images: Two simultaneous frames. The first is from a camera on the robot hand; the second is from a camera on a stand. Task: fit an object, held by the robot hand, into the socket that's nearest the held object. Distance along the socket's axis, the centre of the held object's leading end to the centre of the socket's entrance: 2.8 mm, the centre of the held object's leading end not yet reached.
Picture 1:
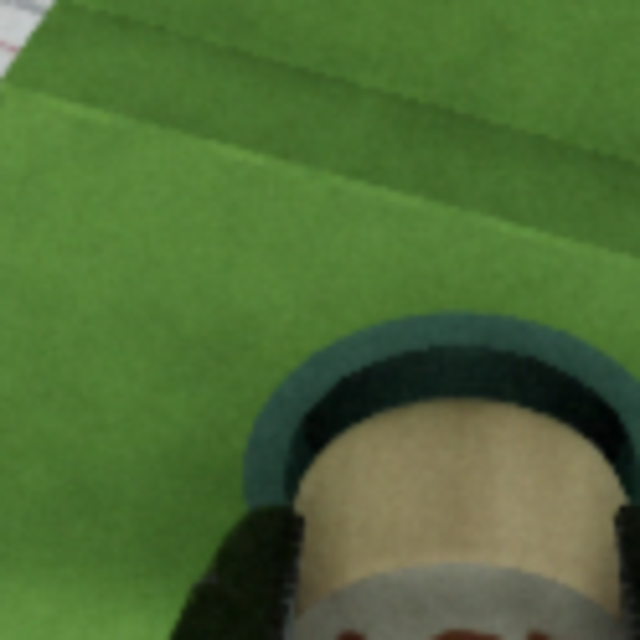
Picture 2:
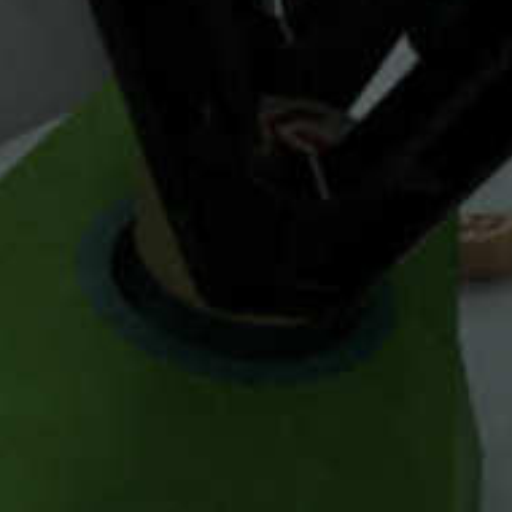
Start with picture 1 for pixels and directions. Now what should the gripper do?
Swing the object's rear end 4 deg toward the viewer, pivoting on its leading end. Move the object 1.0 mm away from the viewer. Then guide it straight in.
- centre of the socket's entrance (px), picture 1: (462, 487)
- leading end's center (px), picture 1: (461, 511)
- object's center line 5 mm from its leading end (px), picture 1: (459, 577)
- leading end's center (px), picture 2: (258, 250)
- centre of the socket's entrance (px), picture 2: (244, 270)
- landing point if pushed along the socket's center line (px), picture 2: (253, 271)
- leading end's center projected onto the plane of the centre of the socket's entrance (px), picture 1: (462, 478)

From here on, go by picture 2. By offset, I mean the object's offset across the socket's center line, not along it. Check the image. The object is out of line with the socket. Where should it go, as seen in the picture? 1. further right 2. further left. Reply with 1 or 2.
2
